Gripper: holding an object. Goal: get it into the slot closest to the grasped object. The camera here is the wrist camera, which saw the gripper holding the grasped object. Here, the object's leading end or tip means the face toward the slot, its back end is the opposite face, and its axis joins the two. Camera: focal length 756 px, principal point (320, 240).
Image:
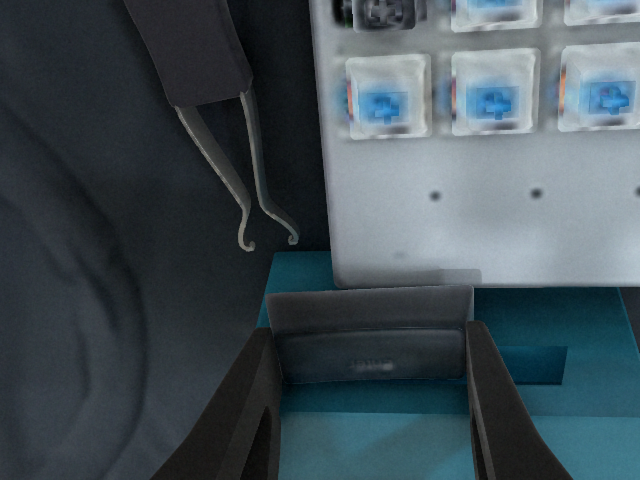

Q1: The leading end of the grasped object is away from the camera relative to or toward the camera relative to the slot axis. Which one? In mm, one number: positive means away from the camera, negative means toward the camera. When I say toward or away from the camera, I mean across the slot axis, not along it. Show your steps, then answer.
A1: Leading end at (373, 370), slot at (463, 364)
Gap along the axis ≈ 1.0 mm
Pushed straight in, it lands at (373, 373)
Its miss has a component of 7.7 px toward the camera
Scale that way ≈ 3.54 px/mm
Offset = 7.7 / 3.54 = 2.2 mm
Final answer: -2.2

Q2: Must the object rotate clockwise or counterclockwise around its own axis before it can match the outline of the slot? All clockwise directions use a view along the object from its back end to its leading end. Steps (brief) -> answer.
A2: Across its leading end, its midline runs from (275, 373) to (474, 367)
Matched to the slot, that would run from (276, 370) to (474, 370)
So it's rolled about 2° counterclockwise
Final answer: clockwise

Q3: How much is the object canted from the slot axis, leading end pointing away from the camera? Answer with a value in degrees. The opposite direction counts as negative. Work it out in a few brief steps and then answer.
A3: If it were straight, the object would be seen about 43° from end-on
It's seen about 45° from end-on
Its back end leans 45 - 43 = 2° away from the camera, so its leading end points toward the camera
Final answer: -2

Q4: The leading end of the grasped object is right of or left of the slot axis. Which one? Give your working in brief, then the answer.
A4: Leading end at (373, 370), slot at (463, 364)
Gap along the axis ≈ 1.0 mm
Pushed straight in, it lands at (373, 373)
Its miss has a component of 89.5 px left
Scale that way ≈ 4.84 px/mm
Offset = 89.5 / 4.84 = 18.5 mm
Final answer: left

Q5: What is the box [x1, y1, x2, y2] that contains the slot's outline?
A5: [363, 345, 568, 385]

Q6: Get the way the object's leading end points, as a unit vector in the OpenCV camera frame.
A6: [0.12, 0.81, 0.57]

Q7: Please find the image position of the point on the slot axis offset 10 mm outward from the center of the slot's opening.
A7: (463, 329)

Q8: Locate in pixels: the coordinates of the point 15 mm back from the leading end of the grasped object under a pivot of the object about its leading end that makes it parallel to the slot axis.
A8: (368, 317)

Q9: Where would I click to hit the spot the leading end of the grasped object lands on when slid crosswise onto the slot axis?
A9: (463, 361)
